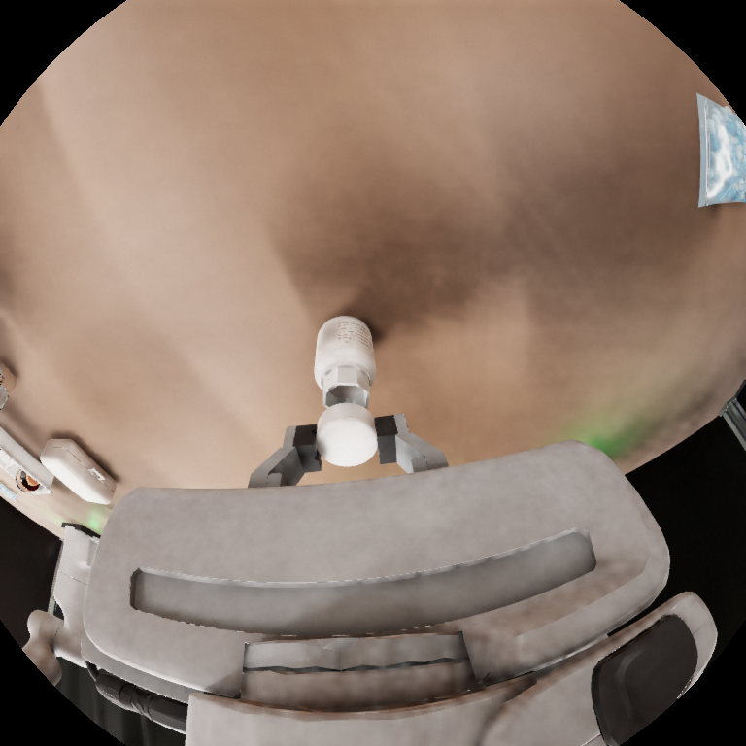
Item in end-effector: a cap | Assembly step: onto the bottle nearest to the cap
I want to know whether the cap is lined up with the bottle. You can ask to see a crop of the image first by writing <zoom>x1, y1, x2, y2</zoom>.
<zoom>270, 350, 400, 480</zoom>
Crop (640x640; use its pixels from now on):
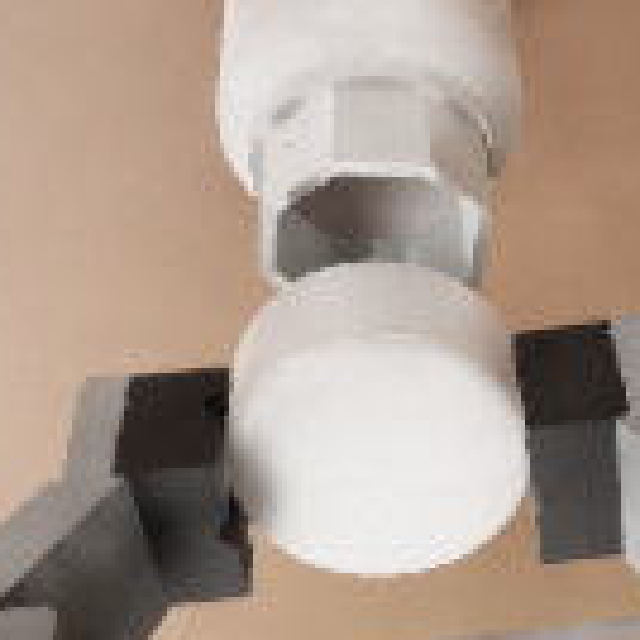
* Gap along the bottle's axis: 6.5 mm
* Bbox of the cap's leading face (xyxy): [235, 259, 520, 490]
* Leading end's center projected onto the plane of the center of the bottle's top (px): (375, 333)
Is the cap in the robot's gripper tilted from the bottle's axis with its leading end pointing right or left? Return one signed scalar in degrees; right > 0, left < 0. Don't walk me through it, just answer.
1
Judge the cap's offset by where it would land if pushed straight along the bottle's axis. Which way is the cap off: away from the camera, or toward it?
away
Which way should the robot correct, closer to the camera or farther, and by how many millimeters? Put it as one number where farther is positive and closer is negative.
-13.3 mm
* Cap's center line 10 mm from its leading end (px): (378, 441)
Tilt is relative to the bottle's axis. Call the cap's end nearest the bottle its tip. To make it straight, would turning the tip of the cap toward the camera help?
Yes
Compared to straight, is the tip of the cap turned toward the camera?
No
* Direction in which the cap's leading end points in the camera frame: [-0.08, -0.44, 0.90]
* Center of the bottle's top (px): (374, 246)
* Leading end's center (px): (377, 381)
